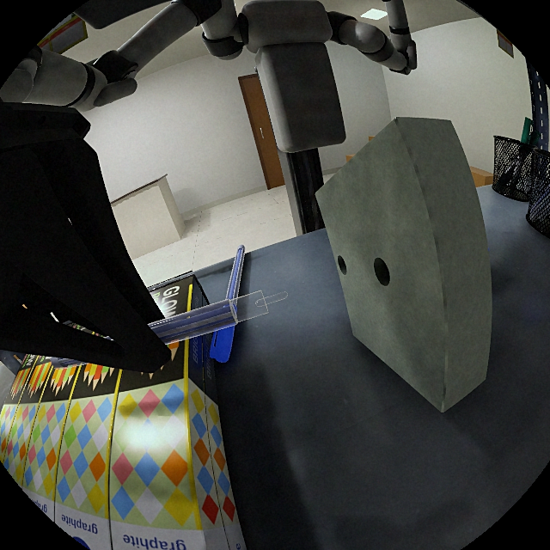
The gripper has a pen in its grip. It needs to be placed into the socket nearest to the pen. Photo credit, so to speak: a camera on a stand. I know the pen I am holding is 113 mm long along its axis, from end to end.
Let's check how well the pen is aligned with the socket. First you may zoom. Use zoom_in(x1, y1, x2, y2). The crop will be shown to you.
zoom_in(160, 120, 460, 420)
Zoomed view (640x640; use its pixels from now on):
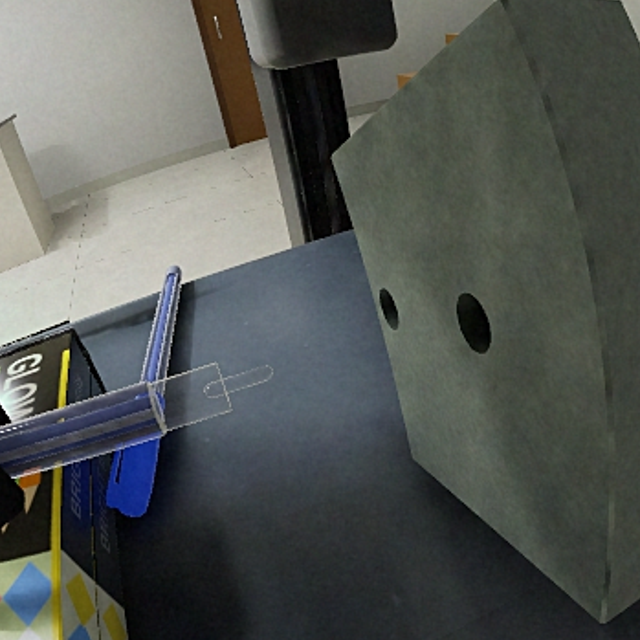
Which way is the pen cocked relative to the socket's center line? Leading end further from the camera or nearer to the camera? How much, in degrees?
1° further
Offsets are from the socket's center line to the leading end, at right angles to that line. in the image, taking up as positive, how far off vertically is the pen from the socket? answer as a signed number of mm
+3.2 mm
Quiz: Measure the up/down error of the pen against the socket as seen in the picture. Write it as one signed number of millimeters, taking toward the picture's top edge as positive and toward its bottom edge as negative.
+3.2 mm
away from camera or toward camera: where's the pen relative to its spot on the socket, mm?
away from camera, 1.0 mm
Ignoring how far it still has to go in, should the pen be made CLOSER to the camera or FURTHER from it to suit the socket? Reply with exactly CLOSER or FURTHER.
CLOSER
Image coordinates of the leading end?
(272, 370)
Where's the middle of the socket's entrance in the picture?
(473, 323)
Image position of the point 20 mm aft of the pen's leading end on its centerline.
(147, 410)
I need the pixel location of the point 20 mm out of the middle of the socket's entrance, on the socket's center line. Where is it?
(363, 362)
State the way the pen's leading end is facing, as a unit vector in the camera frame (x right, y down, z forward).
[0.95, -0.31, 0.06]
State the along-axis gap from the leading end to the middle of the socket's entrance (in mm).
33.5
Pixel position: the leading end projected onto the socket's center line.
(279, 390)
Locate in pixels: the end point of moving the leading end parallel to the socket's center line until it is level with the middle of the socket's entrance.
(464, 305)
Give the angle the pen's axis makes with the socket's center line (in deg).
1
